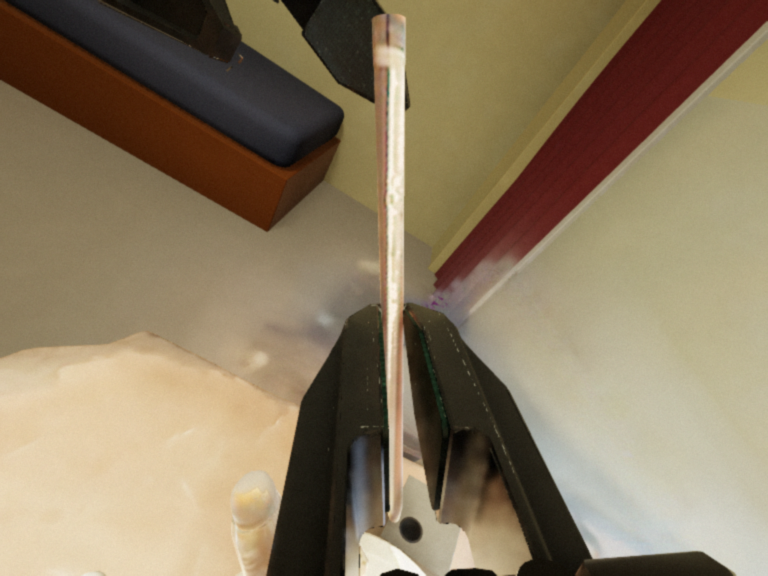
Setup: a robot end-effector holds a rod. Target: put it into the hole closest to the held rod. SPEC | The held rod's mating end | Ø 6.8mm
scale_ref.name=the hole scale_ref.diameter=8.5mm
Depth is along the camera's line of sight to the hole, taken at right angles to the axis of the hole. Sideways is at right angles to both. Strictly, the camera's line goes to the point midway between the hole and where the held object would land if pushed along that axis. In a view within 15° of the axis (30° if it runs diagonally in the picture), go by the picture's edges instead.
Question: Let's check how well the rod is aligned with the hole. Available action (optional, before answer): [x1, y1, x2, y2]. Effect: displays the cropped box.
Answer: [340, 460, 440, 560]
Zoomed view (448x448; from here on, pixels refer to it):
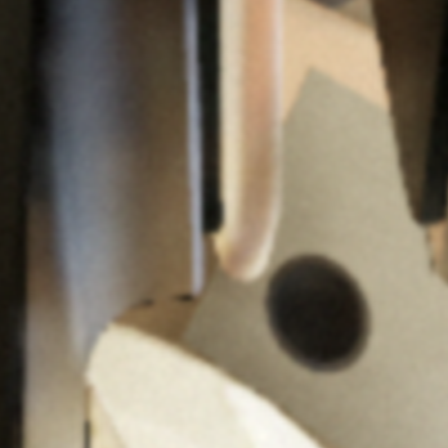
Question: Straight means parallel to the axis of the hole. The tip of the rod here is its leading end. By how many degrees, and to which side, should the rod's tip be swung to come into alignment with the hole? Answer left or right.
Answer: 11 degrees, left
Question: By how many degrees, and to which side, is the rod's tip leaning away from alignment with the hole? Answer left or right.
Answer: 11 degrees, right
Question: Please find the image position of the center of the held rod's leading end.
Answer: [244, 253]
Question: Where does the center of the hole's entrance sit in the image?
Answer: [318, 311]
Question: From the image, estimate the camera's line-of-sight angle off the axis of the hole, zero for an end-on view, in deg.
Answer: 31
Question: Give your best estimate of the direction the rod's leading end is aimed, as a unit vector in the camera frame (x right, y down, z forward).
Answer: [0.02, 0.91, 0.42]
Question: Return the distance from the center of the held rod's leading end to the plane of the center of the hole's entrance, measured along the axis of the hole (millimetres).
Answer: 2.4
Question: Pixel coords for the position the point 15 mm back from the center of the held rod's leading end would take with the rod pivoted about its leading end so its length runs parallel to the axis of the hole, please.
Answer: [275, 158]
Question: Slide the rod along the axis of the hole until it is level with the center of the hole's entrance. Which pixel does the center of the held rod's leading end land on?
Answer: [239, 268]
